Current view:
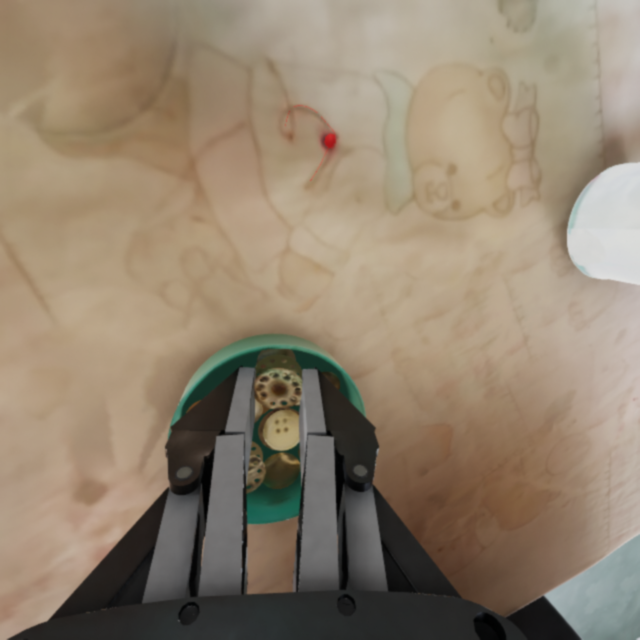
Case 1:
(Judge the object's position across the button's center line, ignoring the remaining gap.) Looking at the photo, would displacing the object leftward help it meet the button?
No
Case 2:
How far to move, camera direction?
2 mm toward the camera.
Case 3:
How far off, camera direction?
2 mm too far from the camera.
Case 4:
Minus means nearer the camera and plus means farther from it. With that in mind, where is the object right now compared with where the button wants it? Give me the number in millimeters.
+2 mm
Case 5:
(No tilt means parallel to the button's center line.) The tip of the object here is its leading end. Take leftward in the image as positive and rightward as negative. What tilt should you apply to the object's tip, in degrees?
13°
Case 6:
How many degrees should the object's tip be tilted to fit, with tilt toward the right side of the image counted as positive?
-13°
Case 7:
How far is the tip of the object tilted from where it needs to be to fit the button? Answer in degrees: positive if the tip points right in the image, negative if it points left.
+13°
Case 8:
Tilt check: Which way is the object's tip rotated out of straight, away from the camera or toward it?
The tip is rotated 9° toward the camera.
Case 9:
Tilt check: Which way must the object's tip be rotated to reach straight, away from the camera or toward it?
The tip must be rotated 9° away from the camera.
